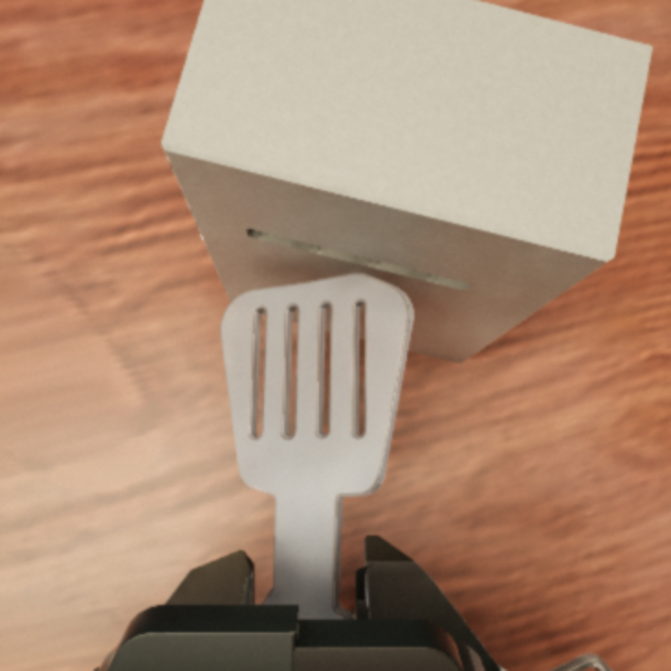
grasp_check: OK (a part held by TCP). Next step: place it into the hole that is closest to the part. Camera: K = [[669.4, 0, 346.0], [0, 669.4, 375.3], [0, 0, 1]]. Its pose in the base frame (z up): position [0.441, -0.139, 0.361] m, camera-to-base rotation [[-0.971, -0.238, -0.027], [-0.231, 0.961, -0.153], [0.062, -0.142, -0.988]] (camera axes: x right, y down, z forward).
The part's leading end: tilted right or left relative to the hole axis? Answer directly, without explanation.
Left

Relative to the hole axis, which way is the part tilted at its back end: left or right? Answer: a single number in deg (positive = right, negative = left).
+12

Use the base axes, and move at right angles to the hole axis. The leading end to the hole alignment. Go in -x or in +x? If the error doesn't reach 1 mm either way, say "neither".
-x

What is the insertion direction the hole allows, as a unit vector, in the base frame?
[0.00, -1.00, 0.00]

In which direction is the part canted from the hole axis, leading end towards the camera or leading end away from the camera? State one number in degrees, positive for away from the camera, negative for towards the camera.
0

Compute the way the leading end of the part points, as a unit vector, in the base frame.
[0.21, -0.98, 0.01]

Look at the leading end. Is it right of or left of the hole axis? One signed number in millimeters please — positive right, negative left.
-7.3

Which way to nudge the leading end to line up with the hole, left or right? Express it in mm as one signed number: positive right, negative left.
+7.3

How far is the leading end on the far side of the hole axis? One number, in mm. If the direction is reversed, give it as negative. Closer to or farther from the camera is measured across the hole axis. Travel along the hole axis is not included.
+8.6

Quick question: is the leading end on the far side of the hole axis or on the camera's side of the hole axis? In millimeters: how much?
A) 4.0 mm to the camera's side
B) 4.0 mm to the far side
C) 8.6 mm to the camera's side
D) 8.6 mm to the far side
D

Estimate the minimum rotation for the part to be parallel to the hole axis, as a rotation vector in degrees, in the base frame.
[1, 0, -12]

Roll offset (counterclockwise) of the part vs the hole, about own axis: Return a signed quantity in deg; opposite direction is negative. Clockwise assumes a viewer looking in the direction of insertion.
+26

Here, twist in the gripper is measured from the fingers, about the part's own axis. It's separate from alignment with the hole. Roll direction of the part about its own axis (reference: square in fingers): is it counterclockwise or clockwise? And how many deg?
25° counterclockwise

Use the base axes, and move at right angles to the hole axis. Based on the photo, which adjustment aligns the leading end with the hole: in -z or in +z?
+z
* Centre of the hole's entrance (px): (358, 260)
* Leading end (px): (312, 278)
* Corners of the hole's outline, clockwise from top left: (245, 227), (472, 284), (465, 291), (248, 236)
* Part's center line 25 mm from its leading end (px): (309, 409)
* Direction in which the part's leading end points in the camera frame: [0.02, -0.99, 0.13]
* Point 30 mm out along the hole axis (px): (318, 424)
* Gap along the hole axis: 2.8 mm
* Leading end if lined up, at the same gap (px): (354, 274)
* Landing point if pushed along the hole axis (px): (316, 264)
